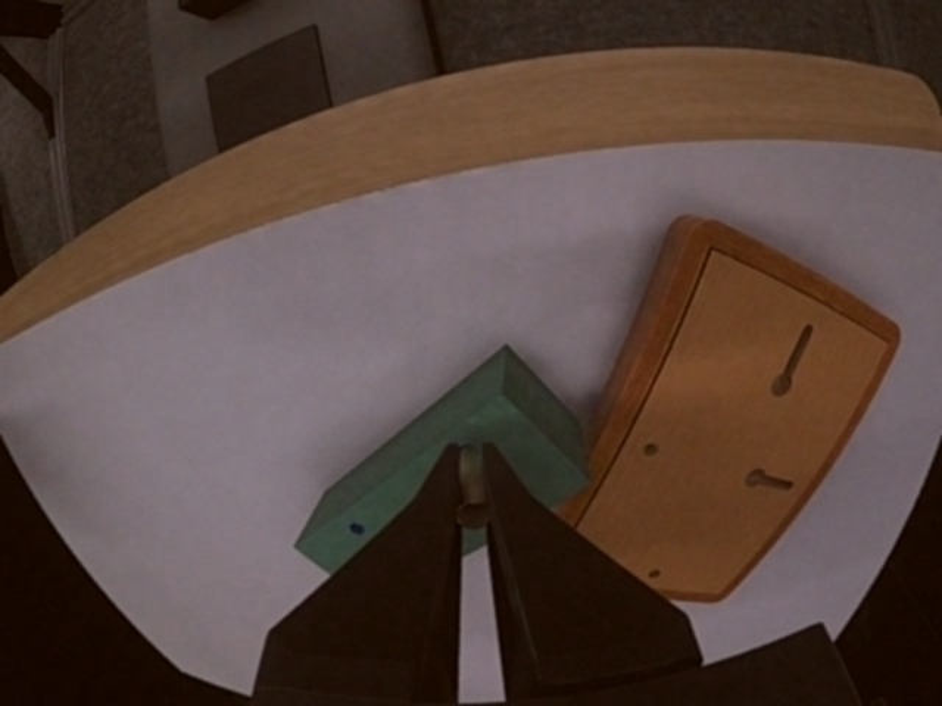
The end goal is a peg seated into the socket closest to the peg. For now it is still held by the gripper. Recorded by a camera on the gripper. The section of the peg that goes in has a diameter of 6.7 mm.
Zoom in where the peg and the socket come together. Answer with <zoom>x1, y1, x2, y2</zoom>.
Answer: <zoom>400, 420, 550, 570</zoom>
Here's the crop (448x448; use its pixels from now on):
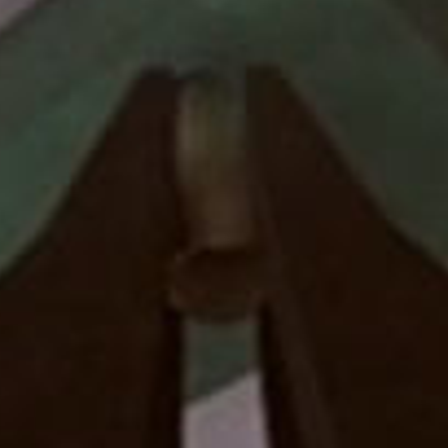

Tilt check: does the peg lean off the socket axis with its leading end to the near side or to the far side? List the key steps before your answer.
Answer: If it were straight, the peg would be seen about 36° from end-on
It's seen about 21° from end-on
Its tail end leans 36 - 21 = 15° to the near side, so its leading end points to the far side
Answer: Far side

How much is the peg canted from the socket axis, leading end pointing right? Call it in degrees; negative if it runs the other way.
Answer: -5
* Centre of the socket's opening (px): (201, 99)
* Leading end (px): (205, 95)
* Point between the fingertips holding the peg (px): (210, 116)
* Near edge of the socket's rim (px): (207, 71)
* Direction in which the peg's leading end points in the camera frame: [-0.03, -0.13, 0.99]
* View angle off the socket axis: 37°
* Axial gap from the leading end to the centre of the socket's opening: 1.7 mm
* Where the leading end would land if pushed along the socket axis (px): (207, 86)
